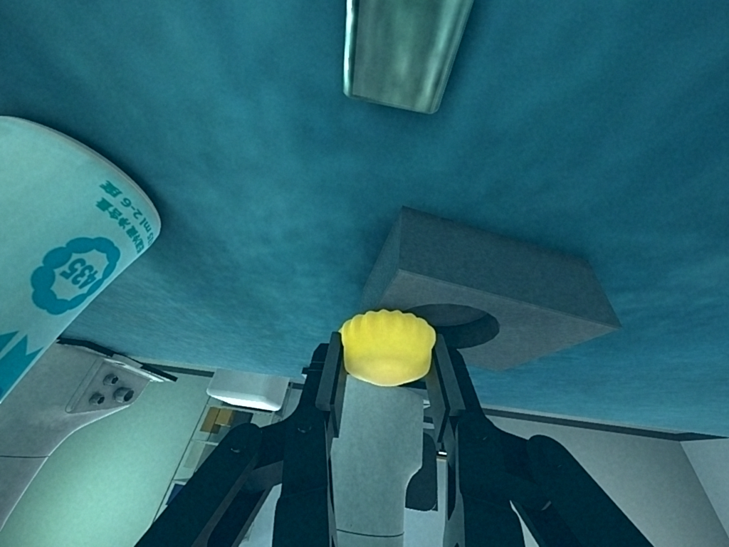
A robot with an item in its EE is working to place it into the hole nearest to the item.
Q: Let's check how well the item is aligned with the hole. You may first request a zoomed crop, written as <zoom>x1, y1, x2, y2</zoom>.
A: <zoom>240, 140, 590, 490</zoom>
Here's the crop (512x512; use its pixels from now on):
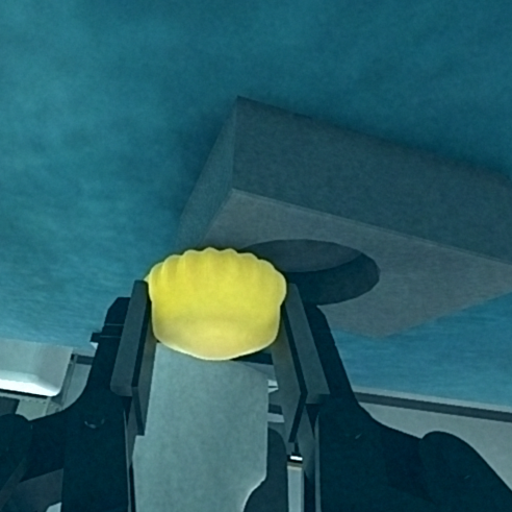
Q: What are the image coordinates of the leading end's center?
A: [213, 282]
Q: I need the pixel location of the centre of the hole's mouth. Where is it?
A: [295, 277]
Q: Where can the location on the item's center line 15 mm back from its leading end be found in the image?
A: [214, 326]
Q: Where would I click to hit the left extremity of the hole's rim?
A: [218, 273]
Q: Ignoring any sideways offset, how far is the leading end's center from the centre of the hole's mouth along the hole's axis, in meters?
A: 0.003 m
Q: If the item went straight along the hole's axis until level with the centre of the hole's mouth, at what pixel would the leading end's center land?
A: [214, 275]
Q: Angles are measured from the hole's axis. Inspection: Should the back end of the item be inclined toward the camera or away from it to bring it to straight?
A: The back end should be inclined 5° away from the camera.
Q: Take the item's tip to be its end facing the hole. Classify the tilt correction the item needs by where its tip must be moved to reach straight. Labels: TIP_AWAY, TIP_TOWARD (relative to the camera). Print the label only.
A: TIP_TOWARD
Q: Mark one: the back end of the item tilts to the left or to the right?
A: right
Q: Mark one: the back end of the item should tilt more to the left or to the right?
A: left
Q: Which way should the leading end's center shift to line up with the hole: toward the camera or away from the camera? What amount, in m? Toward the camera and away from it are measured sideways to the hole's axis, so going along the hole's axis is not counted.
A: 0.002 m toward
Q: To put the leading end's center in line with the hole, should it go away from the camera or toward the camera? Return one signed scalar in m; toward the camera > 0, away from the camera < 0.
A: 0.002
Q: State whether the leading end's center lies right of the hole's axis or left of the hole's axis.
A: left
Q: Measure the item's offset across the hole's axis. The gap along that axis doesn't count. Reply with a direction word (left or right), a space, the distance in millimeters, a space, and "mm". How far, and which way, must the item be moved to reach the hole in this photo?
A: right 26 mm
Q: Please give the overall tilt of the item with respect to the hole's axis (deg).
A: 7
